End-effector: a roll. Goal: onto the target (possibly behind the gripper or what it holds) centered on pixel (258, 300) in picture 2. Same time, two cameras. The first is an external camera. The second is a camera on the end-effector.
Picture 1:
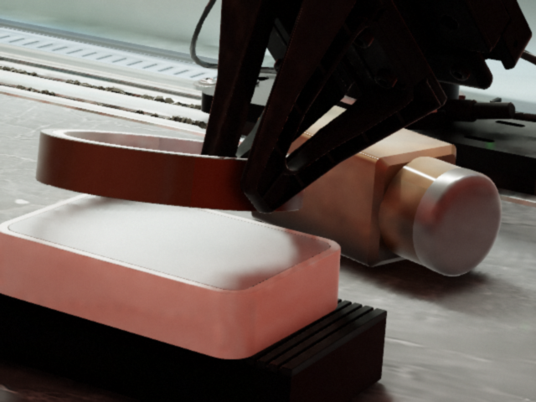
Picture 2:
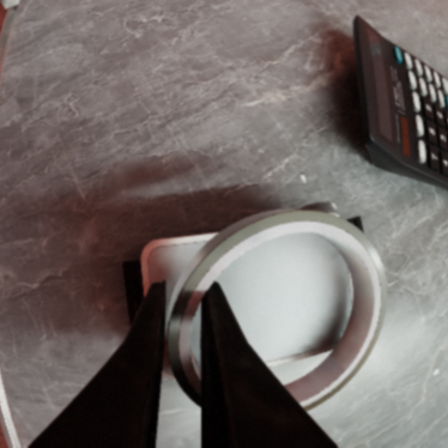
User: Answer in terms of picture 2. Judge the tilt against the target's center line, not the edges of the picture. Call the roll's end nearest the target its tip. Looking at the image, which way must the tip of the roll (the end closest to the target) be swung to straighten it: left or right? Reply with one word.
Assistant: right

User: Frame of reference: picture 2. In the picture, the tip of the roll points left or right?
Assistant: left

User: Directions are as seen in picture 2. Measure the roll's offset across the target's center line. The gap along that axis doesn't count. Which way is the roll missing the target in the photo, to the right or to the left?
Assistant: It's missing it to the right.

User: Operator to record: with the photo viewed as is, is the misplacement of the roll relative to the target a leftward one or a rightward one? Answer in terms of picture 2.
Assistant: Rightward

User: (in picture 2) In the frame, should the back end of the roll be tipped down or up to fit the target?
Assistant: up

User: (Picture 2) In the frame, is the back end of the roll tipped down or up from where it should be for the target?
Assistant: down

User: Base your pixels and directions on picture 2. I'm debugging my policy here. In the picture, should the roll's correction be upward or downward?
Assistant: Upward
